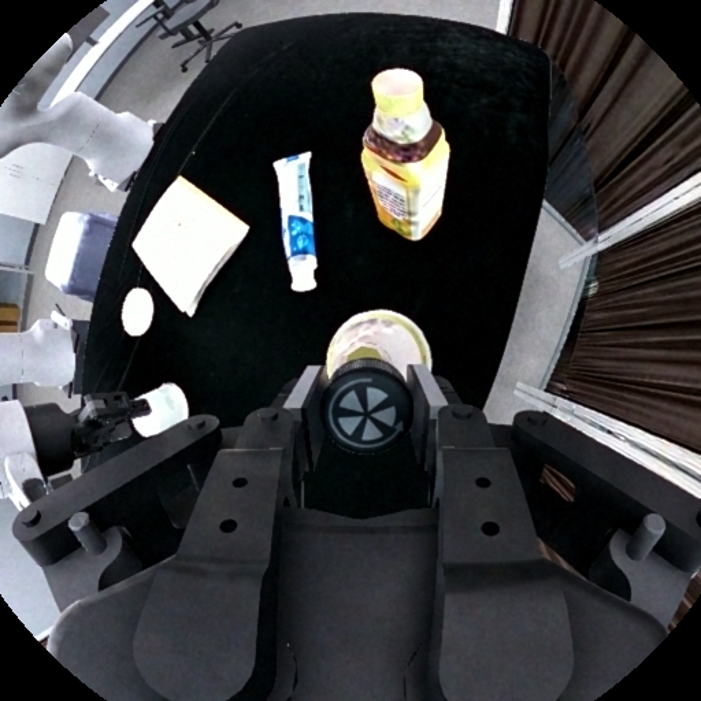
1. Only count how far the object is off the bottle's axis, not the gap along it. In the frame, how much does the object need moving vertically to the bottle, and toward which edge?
8.6 mm, toward the top edge
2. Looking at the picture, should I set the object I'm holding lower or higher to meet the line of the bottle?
higher
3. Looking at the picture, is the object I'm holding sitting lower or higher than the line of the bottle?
lower
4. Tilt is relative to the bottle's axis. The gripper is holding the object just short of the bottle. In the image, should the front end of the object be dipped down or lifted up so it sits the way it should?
down
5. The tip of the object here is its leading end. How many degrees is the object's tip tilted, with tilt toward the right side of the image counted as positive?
-8.9°
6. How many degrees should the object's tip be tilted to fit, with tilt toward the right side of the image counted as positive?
8.9°
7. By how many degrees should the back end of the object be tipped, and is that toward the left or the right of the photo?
8.9°, toward the left.
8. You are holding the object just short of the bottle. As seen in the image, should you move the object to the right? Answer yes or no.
No
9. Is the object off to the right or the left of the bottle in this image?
The right
